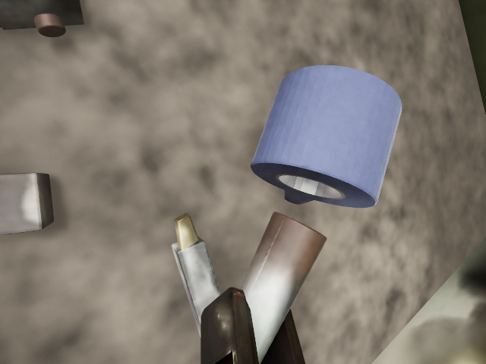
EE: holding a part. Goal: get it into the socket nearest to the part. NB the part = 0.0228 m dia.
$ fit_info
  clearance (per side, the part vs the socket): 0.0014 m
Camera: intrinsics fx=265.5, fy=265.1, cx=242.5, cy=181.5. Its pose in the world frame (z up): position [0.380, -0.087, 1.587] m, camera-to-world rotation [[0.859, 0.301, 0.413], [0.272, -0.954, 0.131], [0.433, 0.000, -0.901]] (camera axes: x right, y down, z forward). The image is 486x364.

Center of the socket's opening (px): (309, 187)
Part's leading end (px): (299, 224)
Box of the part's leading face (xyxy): [273, 210, 327, 238]
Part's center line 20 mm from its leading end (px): (276, 271)
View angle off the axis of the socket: 78 degrees
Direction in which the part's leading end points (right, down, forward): [0.46, -0.88, 0.11]
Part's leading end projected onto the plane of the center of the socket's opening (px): (311, 187)
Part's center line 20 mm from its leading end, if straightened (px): (284, 274)
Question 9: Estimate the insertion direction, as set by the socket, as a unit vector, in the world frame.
[0.07, 1.00, 0.00]
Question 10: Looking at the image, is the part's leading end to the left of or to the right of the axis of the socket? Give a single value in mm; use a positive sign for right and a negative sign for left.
0.9
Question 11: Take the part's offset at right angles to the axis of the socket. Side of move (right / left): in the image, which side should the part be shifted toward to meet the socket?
Left
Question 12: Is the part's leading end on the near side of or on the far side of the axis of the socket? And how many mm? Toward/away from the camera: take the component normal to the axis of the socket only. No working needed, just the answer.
1.3 mm to the near side
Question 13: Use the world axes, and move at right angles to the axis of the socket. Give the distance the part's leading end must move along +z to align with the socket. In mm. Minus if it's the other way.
-1.6
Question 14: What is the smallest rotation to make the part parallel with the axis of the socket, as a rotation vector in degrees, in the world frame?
[-6, 0, 6]
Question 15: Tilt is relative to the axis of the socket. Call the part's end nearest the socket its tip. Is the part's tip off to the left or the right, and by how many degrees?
The right, 9°
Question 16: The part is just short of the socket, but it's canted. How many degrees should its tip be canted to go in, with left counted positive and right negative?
+9°
